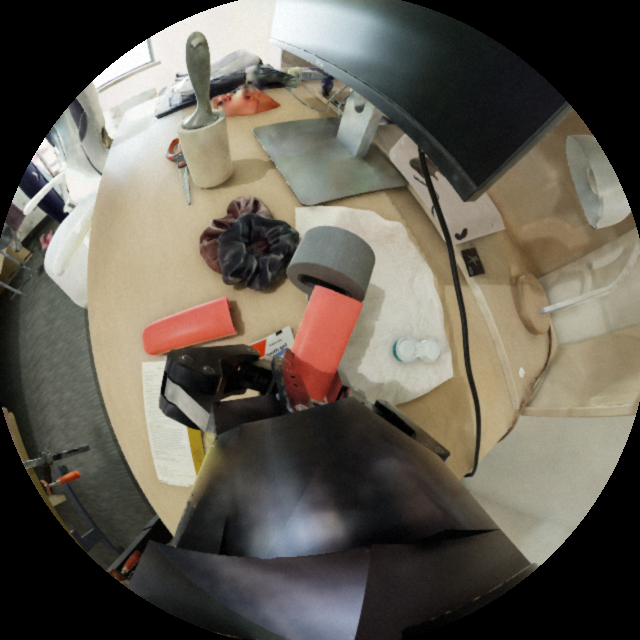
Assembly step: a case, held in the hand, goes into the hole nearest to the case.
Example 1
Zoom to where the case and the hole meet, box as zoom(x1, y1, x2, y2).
zoom(260, 240, 430, 410)
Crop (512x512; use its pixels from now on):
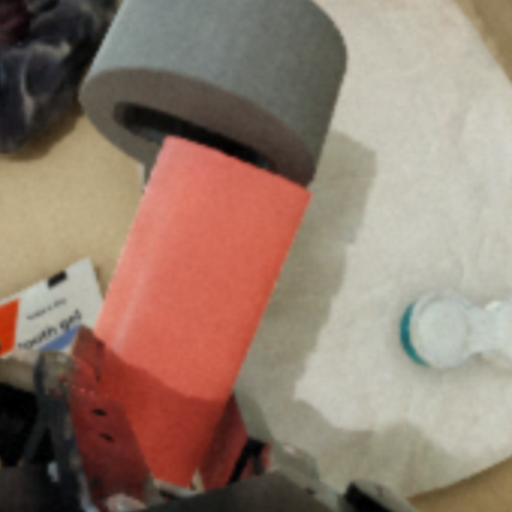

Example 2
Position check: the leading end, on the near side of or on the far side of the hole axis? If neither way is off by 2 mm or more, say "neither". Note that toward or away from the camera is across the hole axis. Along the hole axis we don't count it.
near side

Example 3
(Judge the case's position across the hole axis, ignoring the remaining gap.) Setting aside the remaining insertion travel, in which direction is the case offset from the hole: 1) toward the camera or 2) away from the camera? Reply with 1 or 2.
1

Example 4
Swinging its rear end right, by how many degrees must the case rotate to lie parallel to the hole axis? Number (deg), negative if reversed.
1

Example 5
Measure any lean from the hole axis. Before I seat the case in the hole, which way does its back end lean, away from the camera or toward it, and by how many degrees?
Away from the camera, by 6 degrees.

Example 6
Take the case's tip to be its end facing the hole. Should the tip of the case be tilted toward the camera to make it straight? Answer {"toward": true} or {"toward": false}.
{"toward": false}
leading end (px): (238, 168)
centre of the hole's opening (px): (194, 141)
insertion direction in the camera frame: [0.34, -0.90, 0.27]
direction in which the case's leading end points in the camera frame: [0.37, -0.91, 0.16]
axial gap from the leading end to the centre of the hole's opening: 4.6 mm
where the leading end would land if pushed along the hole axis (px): (243, 153)
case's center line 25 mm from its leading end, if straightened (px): (207, 252)
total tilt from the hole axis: 6°
